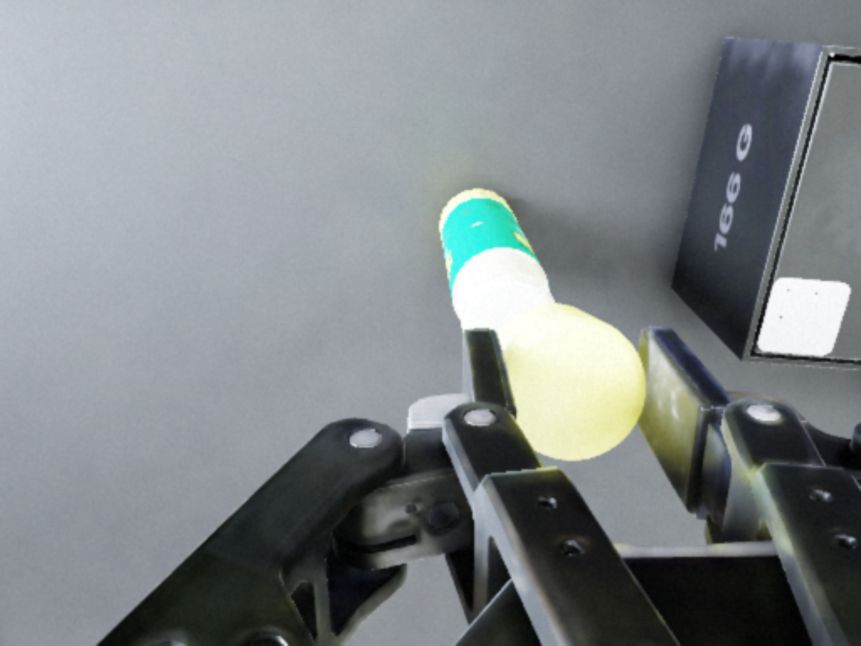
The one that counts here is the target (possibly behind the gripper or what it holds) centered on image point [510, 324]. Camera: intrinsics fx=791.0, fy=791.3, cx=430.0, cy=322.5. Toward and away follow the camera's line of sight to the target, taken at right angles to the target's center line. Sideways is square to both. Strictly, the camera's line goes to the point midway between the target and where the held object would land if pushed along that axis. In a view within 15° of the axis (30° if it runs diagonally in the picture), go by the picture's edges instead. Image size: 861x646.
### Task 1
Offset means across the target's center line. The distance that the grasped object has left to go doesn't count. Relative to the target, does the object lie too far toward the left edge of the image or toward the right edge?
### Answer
It lies too far toward the right edge.

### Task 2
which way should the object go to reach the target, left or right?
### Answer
left

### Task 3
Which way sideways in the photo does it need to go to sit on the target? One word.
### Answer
left

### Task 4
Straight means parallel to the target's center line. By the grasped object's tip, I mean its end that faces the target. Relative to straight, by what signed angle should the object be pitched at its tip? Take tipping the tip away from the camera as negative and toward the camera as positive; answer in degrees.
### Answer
+14°

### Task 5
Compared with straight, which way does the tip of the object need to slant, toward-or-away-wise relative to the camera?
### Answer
Toward the camera
